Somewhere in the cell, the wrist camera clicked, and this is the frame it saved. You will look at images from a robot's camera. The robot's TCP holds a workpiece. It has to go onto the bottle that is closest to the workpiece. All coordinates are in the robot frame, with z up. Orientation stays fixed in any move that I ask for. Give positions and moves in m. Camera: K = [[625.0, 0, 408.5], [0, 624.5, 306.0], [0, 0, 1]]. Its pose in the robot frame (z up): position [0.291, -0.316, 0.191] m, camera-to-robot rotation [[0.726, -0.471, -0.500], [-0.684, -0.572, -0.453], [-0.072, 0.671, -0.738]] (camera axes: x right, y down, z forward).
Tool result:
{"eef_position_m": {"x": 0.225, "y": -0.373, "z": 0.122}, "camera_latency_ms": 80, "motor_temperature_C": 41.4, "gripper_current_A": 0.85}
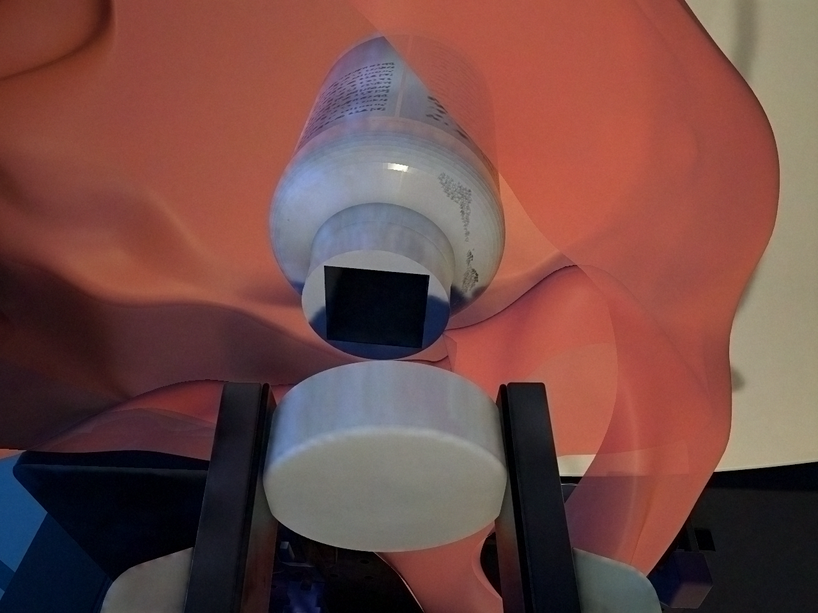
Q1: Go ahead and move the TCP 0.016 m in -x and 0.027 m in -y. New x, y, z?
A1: {"x": 0.209, "y": -0.400, "z": 0.122}

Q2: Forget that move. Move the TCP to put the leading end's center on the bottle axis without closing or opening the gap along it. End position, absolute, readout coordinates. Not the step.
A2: {"x": 0.221, "y": -0.369, "z": 0.122}
